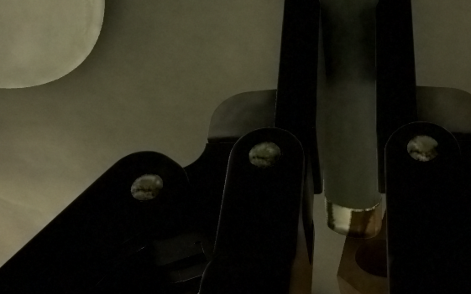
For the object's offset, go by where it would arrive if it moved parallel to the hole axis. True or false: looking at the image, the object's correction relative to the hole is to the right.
True

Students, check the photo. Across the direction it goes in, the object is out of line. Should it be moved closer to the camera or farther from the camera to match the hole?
Closer

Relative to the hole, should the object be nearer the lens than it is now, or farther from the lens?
Nearer

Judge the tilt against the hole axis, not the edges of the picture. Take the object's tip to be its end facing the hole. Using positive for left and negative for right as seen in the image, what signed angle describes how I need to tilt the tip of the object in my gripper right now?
-4°

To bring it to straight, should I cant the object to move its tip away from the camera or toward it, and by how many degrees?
Tip toward the camera, 3°
